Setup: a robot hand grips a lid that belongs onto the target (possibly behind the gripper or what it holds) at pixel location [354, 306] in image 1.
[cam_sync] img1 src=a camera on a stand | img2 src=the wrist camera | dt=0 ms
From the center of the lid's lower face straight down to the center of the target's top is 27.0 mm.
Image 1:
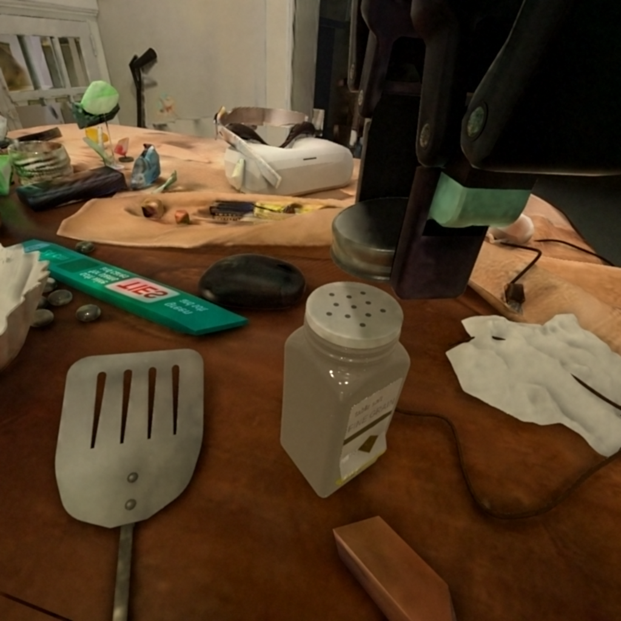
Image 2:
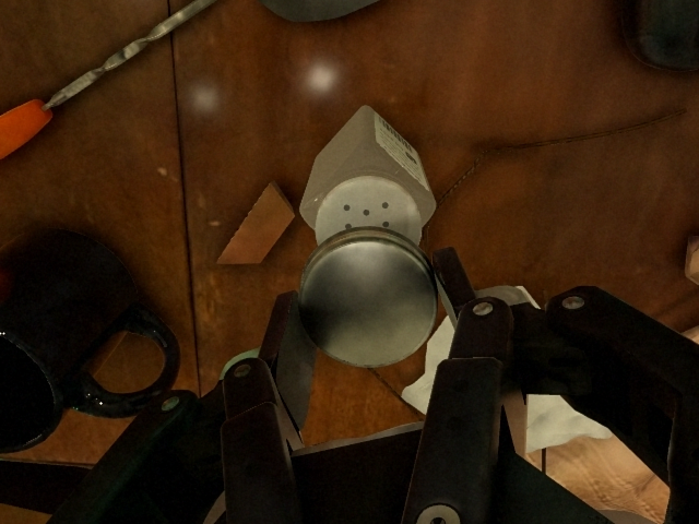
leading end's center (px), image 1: [393, 249]
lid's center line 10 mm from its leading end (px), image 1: [395, 223]
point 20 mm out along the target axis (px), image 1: [362, 262]
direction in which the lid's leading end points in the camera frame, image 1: [0.08, 0.79, 0.61]
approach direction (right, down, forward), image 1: [-0.07, 0.80, 0.60]
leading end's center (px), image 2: [368, 292]
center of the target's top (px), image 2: [368, 232]
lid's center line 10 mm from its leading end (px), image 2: [367, 304]
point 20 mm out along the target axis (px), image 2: [369, 255]
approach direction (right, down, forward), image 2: [0.02, -0.44, 0.90]
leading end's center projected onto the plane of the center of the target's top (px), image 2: [367, 256]
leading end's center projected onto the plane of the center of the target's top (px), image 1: [379, 311]
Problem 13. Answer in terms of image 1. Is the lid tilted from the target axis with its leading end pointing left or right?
right
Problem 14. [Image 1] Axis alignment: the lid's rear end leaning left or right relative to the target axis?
left
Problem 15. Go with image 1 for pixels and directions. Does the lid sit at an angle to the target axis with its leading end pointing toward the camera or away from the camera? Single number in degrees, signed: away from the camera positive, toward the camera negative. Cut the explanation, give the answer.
3
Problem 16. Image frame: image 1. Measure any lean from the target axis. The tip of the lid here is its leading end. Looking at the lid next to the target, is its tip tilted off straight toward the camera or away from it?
Its tip is tilted off away from the camera.
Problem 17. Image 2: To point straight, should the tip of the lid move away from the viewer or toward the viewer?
toward
